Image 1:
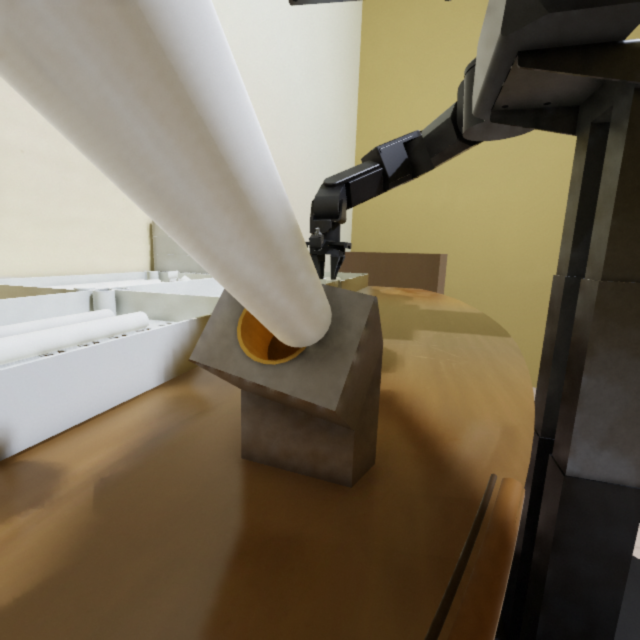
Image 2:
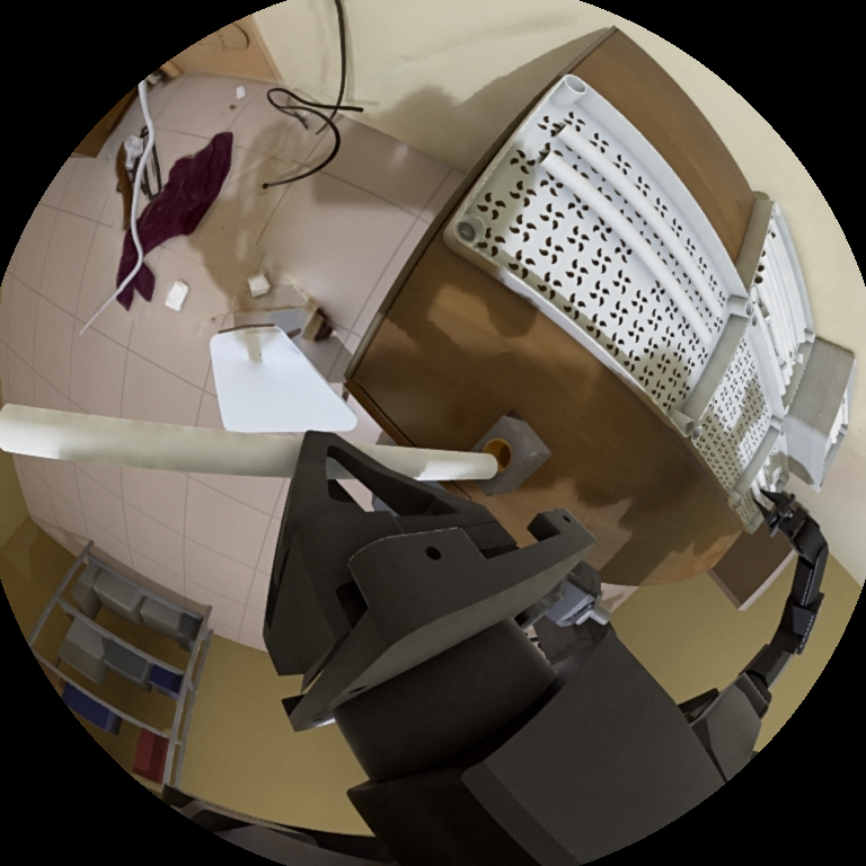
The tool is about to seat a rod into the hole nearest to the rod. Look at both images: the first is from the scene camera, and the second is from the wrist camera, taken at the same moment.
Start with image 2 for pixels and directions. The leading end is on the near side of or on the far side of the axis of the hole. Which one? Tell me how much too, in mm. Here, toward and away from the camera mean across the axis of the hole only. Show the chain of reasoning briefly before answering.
Image 2: leading end at (487, 466), hole at (496, 455)
Image 1: leading end at (300, 316), hole at (275, 324)
Let g be the gap along the axis, d the offset away from image 2's camera, and s the offset downward in image 2
s ≈ 7.6 mm
In image 2 it looks 5.8 mm out along the axis: 0.48 g + 0.87 d - 0.03 s = 5.8
In image 1 it looks -2.6 mm out along the axis: 0.49 g - 0.85 d - 0.18 s = -2.6
Solving: g = 4.9 mm, d = 4.2 mm
Answer: 4.2 mm to the far side

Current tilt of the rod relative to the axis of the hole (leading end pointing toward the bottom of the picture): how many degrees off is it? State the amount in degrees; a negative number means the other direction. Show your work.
Leading end at (487, 466)
50 mm back along its center line: (434, 464)
If it were straight, that would be at (442, 465)
The difference has a component of 0.4 px toward the top of the picture
At about 1.77 px/mm, that's 0.4 / 1.77 = 0.2 mm
Its rear end leans asin(0.2 / 50) = 0° that way
Answer: 0

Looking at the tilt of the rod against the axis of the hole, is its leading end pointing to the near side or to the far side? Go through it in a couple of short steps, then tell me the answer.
Leading end at (487, 466)
50 mm back along its center line: (434, 464)
If it were straight, that would be at (442, 465)
The difference has a component of 7.4 px to the far side
At about 1.37 px/mm, that's 7.4 / 1.37 = 5.4 mm
Its rear end leans asin(5.4 / 50) = 6° that way, so its leading end points to the near side
Answer: near side

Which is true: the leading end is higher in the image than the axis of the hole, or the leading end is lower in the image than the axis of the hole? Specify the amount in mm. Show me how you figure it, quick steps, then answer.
Leading end at (487, 466), hole at (496, 455)
Gap along the axis ≈ 4.9 mm
Pushed straight in, it lands at (491, 466)
Its miss has a component of 11.0 px toward the bottom of the picture
Scale that way ≈ 1.44 px/mm
Offset = 11.0 / 1.44 = 7.6 mm
Answer: 7.6 mm lower
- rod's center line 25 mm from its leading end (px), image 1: (275, 279)
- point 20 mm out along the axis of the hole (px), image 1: (249, 293)
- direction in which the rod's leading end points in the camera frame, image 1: [0.16, 0.30, 0.94]
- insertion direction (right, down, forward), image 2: [0.65, 0.09, 0.76]
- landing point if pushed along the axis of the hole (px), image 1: (304, 323)
